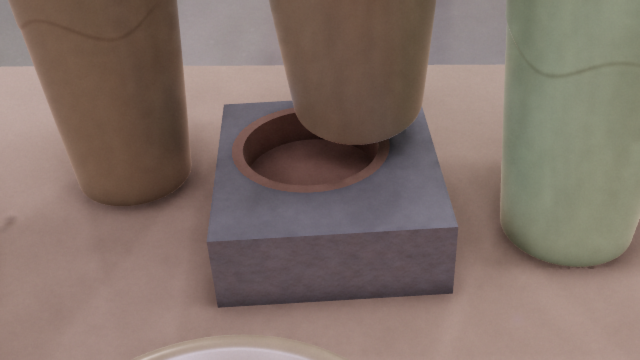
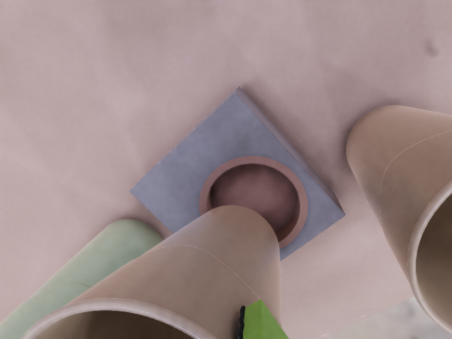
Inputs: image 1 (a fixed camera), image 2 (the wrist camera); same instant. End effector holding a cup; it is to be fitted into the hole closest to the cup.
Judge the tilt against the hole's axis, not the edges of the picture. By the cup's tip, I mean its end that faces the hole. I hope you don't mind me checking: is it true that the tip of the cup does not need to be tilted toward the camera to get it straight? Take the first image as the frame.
No
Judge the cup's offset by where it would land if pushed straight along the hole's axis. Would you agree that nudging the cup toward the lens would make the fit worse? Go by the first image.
No
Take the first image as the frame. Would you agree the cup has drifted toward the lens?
No
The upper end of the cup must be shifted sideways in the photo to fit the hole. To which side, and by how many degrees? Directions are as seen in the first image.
Right, 2°
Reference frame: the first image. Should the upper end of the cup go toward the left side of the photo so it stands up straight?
No
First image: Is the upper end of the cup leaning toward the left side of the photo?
Yes
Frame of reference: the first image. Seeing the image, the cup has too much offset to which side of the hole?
The right
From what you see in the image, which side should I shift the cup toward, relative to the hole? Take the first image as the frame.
The left
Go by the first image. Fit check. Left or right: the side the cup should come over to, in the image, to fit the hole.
Left
